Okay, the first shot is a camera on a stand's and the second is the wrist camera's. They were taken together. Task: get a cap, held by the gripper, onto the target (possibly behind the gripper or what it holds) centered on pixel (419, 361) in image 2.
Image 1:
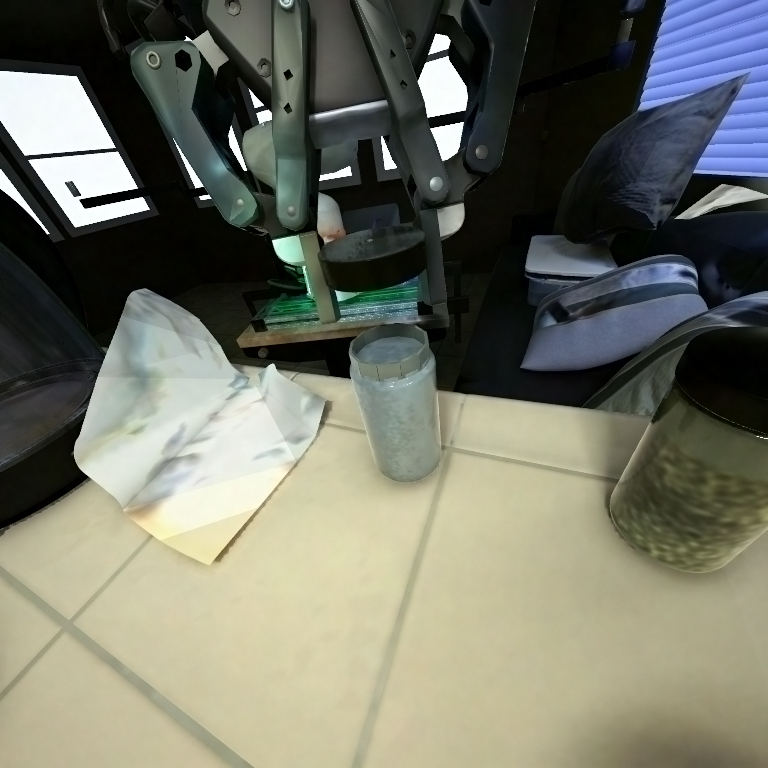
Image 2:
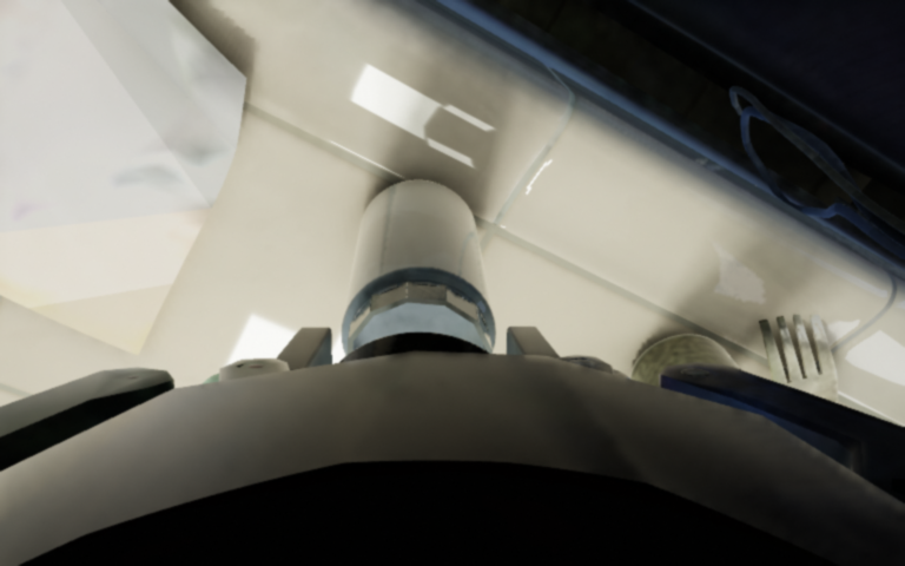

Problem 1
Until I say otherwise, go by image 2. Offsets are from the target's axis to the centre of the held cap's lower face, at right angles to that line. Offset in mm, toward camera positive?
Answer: 7 mm
